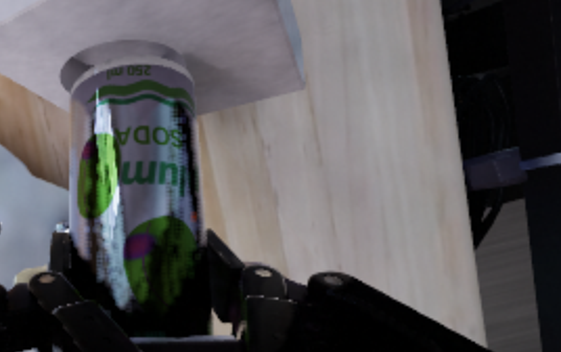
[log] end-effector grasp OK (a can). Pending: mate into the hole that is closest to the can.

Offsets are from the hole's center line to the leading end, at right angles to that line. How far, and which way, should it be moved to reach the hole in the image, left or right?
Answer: 4 mm left
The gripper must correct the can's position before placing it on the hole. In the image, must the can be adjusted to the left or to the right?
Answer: To the left
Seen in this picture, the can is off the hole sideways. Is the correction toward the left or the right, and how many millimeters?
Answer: Toward the left, 4 mm
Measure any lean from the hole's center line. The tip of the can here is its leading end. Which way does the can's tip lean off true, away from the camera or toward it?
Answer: Away
